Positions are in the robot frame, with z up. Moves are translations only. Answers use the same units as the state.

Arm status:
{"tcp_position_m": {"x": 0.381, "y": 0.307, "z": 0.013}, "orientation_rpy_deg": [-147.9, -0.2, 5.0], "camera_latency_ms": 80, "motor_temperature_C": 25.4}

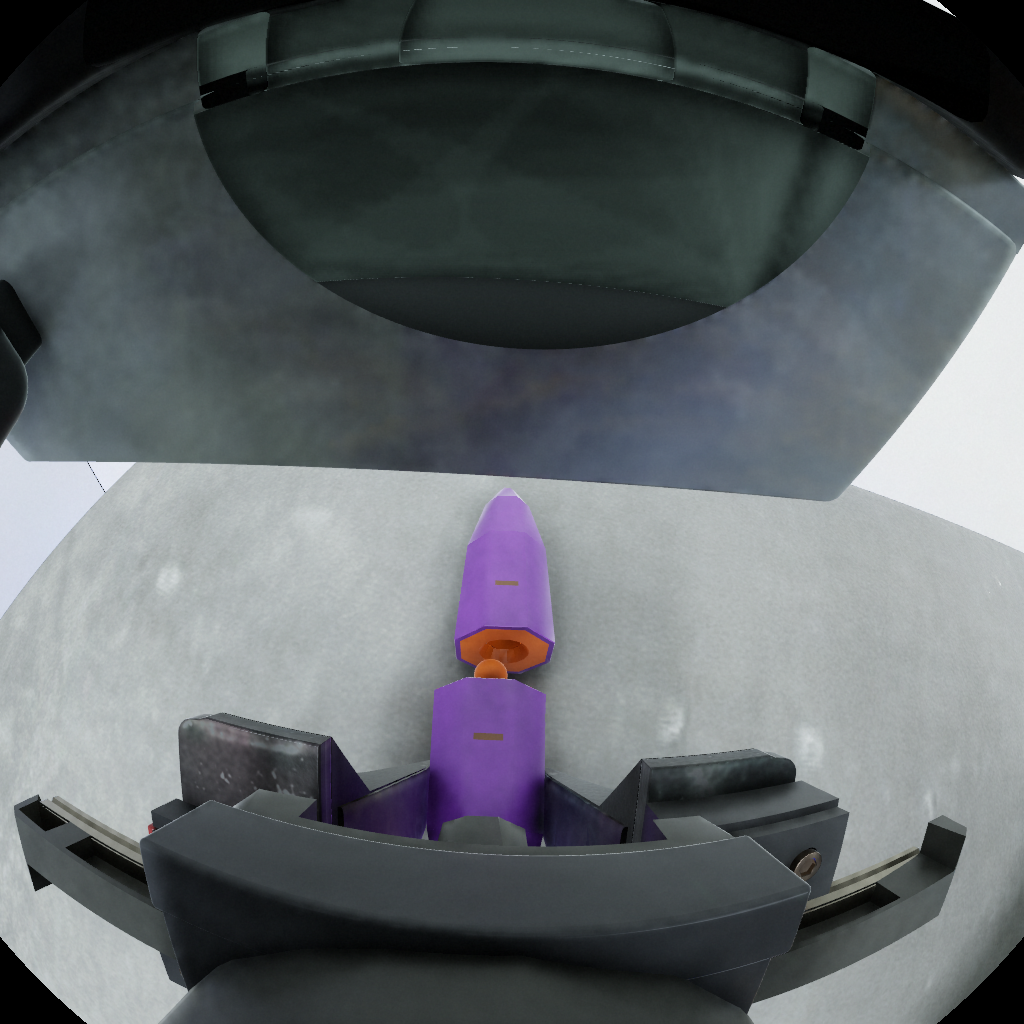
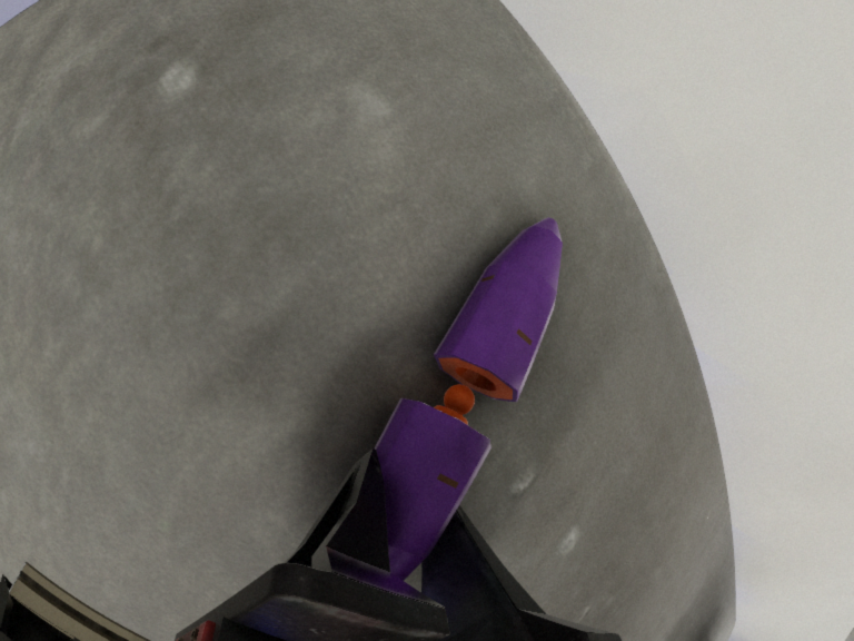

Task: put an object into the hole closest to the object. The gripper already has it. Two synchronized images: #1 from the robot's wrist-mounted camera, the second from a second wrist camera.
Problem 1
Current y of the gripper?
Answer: 0.307 m
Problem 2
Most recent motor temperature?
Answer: 25.4 C
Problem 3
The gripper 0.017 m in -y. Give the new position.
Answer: {"x": 0.381, "y": 0.290, "z": 0.013}
